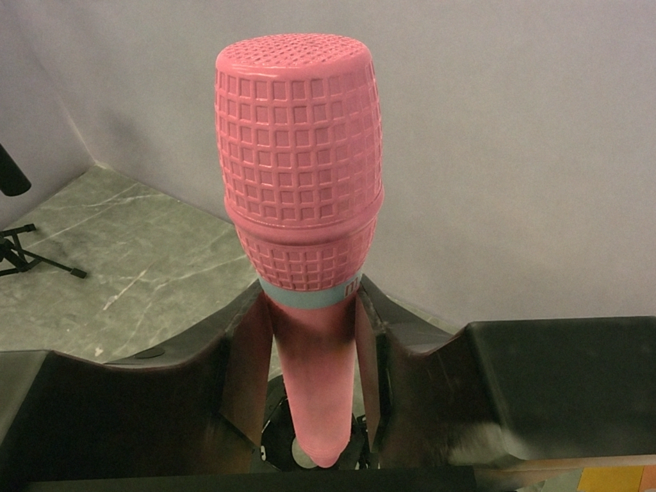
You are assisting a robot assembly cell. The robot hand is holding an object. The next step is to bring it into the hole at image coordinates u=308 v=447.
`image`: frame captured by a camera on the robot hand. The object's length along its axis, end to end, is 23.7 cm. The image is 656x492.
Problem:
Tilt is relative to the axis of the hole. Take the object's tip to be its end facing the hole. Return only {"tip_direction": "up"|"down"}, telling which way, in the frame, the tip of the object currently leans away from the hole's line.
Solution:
{"tip_direction": "down"}
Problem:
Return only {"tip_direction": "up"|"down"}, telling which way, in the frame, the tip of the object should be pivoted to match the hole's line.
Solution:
{"tip_direction": "up"}
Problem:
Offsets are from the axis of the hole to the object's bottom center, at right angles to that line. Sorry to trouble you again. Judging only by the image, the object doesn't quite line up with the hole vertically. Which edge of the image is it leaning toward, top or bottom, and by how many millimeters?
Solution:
Bottom, 10.8 mm
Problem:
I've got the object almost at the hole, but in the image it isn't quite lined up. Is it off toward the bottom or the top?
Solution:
bottom
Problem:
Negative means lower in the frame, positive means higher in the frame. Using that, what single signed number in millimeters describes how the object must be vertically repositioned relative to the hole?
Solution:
+10.8 mm
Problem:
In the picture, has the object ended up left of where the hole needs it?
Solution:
No
